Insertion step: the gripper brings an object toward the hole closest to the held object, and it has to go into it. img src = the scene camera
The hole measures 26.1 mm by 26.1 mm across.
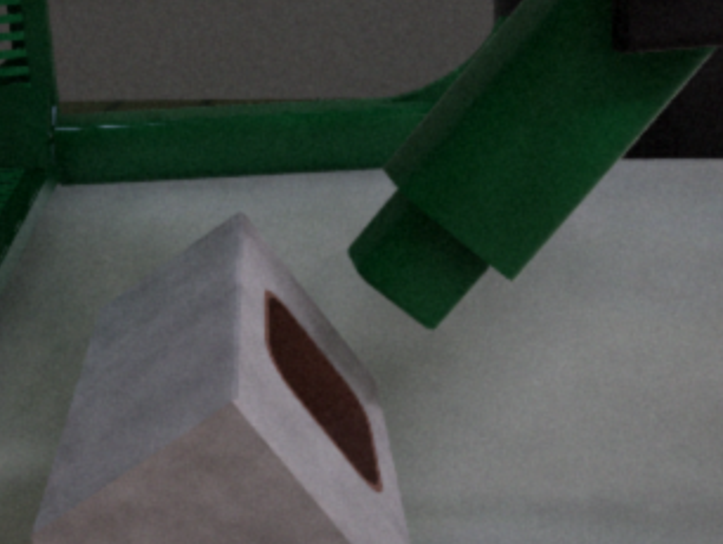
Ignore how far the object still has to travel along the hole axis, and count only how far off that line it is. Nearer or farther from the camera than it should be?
farther

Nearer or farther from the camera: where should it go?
nearer

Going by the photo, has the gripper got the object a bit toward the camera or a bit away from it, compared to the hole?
A bit away from the camera, 16.1 mm.

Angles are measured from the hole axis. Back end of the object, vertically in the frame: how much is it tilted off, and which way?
15.6°, up

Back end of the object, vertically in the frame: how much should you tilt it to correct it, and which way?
15.6°, down

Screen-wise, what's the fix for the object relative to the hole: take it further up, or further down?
Take it further down on the screen.

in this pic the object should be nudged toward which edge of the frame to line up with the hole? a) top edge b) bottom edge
b

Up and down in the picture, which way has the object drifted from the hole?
Up
